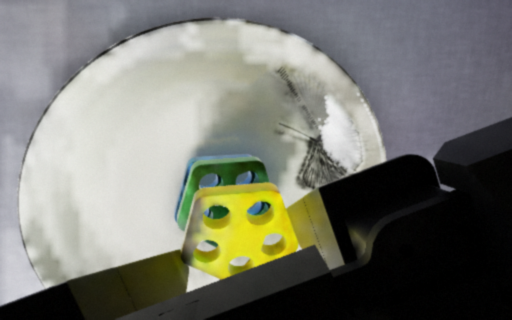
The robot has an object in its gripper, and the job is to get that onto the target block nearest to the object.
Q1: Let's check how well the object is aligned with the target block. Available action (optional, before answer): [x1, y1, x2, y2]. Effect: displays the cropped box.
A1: [90, 90, 320, 320]
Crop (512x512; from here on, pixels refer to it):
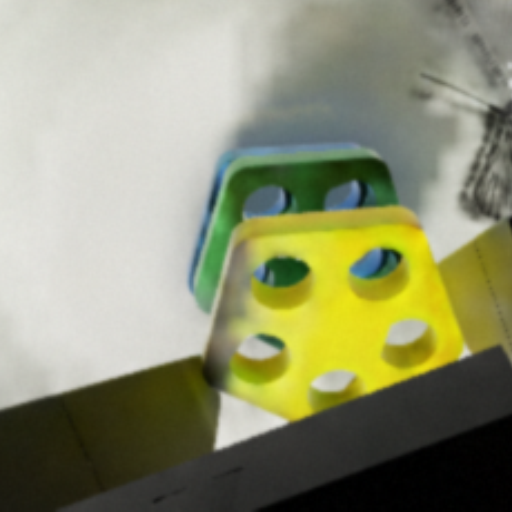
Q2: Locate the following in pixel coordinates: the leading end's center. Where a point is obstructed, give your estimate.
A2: (330, 309)
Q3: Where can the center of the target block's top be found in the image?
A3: (311, 258)
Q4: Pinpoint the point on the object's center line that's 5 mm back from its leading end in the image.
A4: (333, 323)
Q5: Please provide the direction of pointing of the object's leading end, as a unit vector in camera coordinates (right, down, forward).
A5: [-0.15, -0.40, 0.90]
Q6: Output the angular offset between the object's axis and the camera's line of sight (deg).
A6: 35.7 degrees
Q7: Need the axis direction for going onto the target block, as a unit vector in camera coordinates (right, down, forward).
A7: [-0.25, -0.30, 0.92]
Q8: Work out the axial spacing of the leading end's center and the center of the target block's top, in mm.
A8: 18 mm
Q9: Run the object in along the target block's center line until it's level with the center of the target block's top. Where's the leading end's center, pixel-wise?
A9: (314, 270)
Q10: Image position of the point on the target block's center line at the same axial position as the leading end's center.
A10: (327, 295)
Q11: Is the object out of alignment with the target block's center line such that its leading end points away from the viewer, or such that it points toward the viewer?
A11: Toward
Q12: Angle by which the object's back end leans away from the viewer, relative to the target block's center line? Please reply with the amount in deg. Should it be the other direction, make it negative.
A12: 3.6
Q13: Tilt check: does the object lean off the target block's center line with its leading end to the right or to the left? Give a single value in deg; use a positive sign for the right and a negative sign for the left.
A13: 7.5
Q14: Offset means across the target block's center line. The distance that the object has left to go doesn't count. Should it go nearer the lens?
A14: Yes
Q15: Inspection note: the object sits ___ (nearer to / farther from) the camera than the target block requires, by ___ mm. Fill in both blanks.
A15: Farther from, 3 mm
